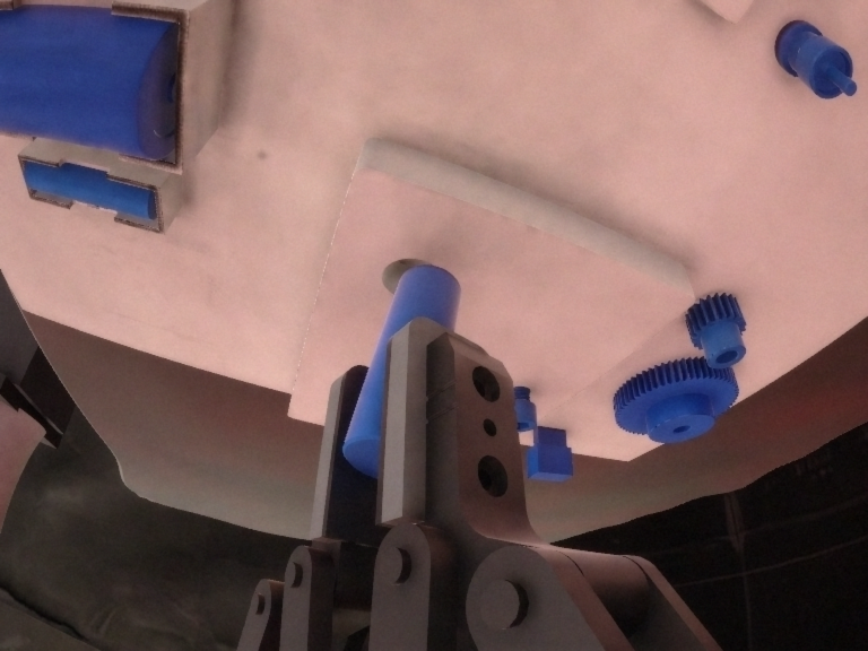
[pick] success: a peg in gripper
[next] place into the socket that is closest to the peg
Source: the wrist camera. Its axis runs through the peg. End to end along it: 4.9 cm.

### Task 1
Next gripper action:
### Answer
Swing the peg's rear end 6° right and 10° away from the camera, pivoting on its leading end. Shift the peg 0.0047 m left and 0.0073 m away from the camera. Then guide it straight in.

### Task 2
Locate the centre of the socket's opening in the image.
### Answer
x=412, y=280

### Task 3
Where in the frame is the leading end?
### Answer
x=430, y=289

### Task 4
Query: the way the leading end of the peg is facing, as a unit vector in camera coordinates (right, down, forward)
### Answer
[0.16, -0.68, 0.72]

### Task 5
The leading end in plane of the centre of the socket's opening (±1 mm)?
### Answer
No

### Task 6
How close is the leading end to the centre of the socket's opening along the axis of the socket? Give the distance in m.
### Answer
0.0088 m

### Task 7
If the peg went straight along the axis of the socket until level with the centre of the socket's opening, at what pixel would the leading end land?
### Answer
x=432, y=264
